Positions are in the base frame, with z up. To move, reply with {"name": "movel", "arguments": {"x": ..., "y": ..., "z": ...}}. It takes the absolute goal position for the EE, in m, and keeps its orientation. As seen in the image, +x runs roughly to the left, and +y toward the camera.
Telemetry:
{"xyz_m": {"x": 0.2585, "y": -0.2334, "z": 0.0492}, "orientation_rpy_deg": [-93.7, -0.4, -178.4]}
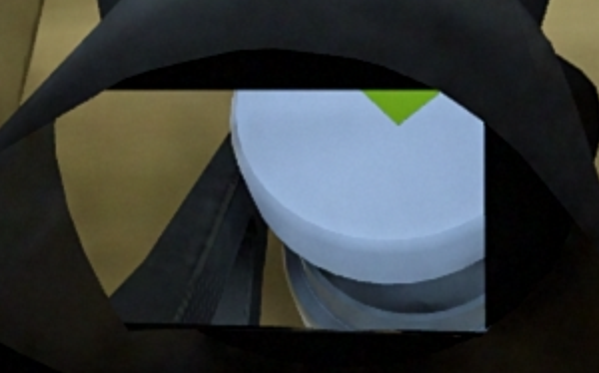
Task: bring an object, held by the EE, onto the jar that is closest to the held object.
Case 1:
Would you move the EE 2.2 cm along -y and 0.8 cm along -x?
{"name": "movel", "arguments": {"x": 0.2505, "y": -0.2554, "z": 0.0492}}
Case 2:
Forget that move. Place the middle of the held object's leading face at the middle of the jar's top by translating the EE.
{"name": "movel", "arguments": {"x": 0.2554, "y": -0.2289, "z": 0.0384}}
